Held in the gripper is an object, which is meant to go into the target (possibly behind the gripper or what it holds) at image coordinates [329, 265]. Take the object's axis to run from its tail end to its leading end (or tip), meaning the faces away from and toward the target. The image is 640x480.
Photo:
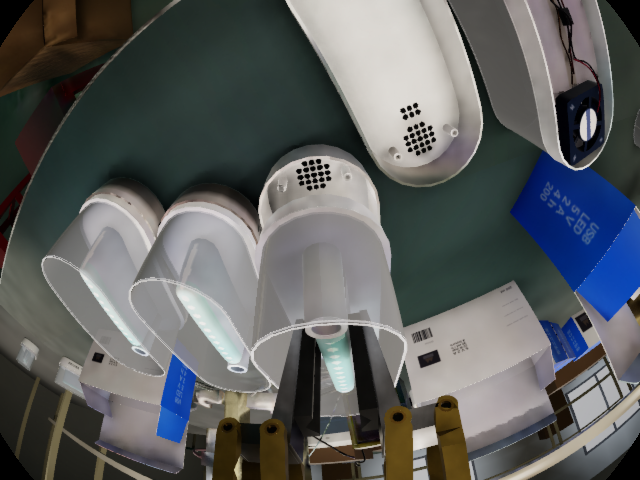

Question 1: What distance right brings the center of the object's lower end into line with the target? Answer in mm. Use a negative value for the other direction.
0.8

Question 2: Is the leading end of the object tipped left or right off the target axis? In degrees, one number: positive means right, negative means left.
1

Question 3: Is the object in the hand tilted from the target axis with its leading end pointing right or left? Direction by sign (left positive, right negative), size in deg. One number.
-1

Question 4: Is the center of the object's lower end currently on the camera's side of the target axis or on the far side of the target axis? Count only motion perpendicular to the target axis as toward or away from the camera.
far side

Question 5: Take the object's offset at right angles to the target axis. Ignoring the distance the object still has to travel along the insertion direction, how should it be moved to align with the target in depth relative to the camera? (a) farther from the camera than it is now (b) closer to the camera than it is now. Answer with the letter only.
b

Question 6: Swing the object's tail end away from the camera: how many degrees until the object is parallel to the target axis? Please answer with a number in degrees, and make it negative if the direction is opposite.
-1

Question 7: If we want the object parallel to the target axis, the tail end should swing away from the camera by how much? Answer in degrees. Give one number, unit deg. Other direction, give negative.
-1
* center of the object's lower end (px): x=332, y=295
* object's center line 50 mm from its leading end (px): x=337, y=356
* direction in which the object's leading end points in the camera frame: [-0.04, -0.65, 0.76]
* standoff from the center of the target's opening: 23.6 mm
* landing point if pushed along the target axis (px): x=329, y=273
